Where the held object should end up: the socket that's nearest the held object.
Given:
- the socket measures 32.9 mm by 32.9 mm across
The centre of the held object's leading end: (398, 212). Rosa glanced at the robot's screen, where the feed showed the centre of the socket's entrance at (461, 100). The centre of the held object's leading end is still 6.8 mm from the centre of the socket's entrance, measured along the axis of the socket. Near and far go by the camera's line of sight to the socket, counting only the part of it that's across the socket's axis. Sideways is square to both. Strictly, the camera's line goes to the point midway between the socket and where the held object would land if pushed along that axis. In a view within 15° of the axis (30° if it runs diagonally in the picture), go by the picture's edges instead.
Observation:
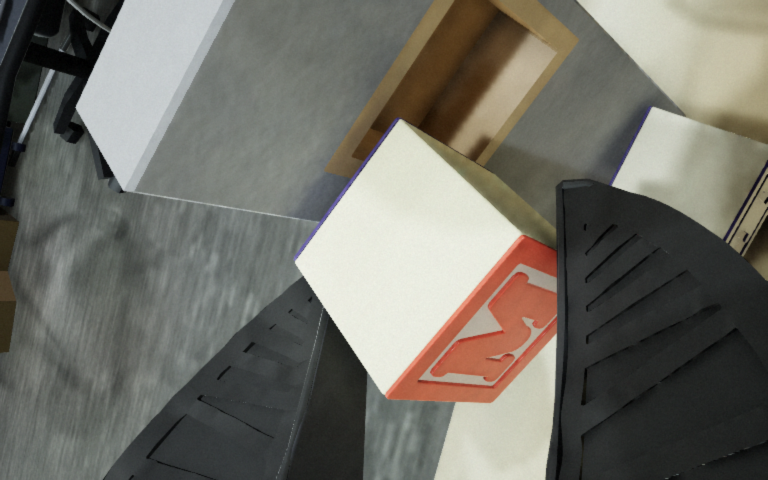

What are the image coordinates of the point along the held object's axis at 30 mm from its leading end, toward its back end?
(505, 333)
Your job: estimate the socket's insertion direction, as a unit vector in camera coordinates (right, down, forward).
[-0.56, -0.64, 0.52]
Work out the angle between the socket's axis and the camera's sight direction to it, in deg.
55°
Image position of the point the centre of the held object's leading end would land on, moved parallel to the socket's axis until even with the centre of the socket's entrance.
(376, 189)
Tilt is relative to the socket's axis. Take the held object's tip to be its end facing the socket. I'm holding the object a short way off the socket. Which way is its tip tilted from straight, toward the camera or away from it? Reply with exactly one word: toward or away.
away
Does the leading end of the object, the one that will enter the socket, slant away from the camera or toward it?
away
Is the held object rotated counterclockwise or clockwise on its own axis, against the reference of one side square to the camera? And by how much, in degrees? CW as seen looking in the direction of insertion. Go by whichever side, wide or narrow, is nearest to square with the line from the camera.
counterclockwise, 17°
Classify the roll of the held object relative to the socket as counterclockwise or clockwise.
clockwise
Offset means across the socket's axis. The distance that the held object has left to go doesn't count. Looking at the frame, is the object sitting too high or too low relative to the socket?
Too low
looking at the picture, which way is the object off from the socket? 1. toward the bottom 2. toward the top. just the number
1
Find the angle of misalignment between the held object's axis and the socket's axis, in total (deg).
6°
